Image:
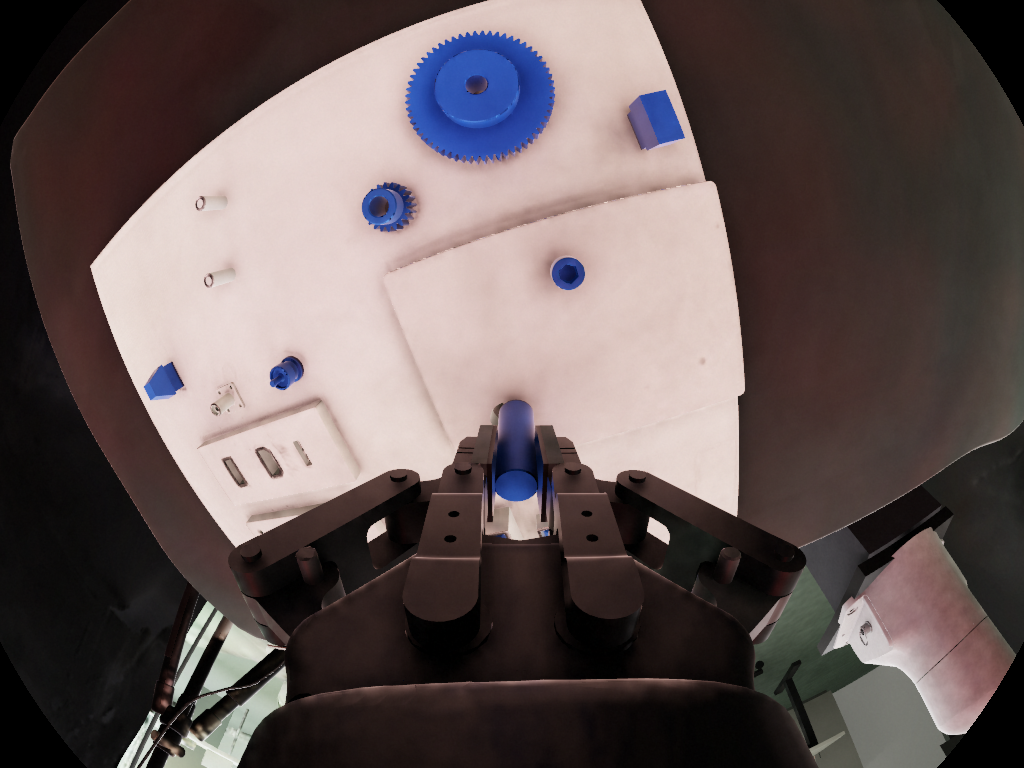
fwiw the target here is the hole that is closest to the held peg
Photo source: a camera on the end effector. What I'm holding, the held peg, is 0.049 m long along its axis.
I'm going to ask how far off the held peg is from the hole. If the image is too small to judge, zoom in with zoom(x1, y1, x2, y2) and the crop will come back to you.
zoom(410, 320, 590, 500)
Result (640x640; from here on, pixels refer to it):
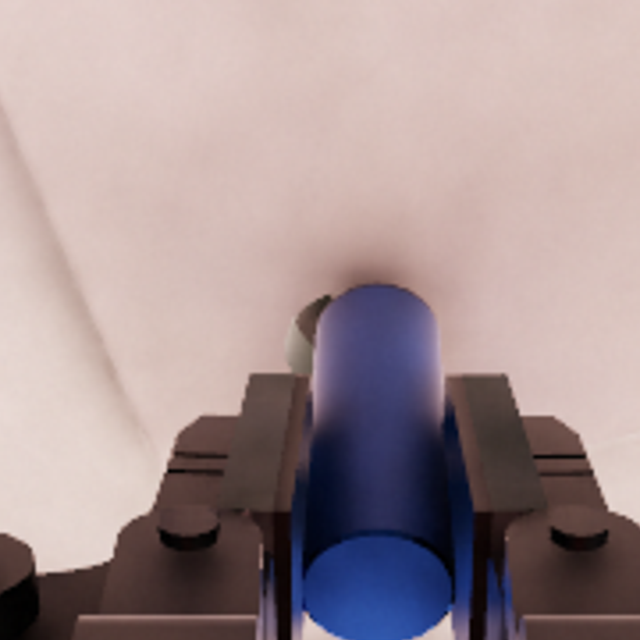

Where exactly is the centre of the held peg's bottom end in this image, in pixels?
(377, 334)

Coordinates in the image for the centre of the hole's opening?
(350, 350)

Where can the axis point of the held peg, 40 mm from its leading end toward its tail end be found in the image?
(377, 533)

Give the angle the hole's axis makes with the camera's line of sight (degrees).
28 deg

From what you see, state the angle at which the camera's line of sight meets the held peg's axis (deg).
32 deg

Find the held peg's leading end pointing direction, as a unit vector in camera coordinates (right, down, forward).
[0.01, -0.46, 0.89]

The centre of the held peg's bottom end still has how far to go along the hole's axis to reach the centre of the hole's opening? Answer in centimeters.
0.2 cm

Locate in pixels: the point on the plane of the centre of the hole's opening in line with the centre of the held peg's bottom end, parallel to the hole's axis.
(378, 326)

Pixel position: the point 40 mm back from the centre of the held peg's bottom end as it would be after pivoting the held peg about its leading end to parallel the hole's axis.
(374, 512)

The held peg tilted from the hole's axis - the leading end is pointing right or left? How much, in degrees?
left, 1 deg

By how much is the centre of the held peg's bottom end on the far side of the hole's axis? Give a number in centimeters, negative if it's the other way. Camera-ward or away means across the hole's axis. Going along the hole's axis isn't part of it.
-0.4

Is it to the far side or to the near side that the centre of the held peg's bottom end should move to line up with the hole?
far side

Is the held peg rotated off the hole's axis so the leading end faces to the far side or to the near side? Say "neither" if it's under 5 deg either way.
neither

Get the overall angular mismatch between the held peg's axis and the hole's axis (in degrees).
4 deg
